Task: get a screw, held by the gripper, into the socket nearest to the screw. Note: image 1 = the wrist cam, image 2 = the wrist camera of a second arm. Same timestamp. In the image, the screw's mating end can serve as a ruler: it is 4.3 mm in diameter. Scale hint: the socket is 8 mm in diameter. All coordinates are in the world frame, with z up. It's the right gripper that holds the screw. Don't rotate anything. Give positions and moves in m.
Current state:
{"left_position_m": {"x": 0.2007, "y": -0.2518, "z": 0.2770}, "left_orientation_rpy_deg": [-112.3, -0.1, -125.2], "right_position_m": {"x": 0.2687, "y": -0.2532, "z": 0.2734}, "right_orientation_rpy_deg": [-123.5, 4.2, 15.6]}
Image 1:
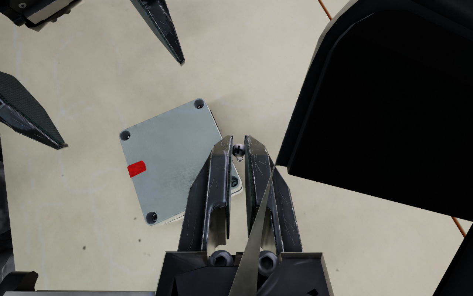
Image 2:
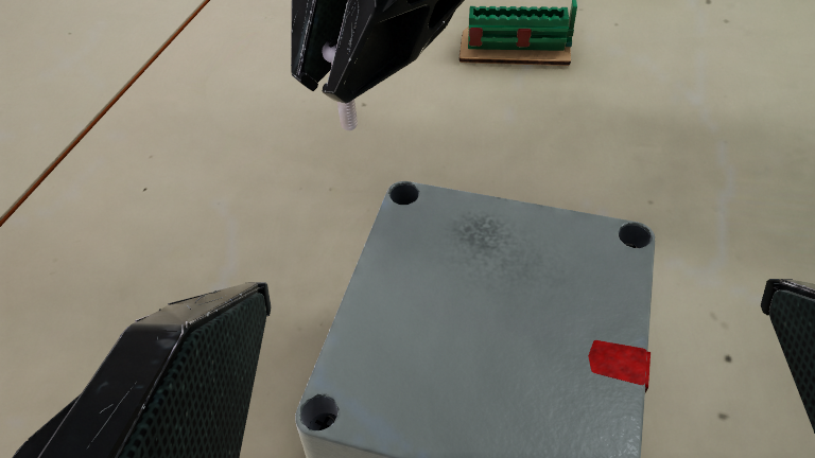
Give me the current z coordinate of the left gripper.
0.2770

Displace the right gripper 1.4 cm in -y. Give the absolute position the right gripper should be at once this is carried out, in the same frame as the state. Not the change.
{"x": 0.2687, "y": -0.2672, "z": 0.2734}
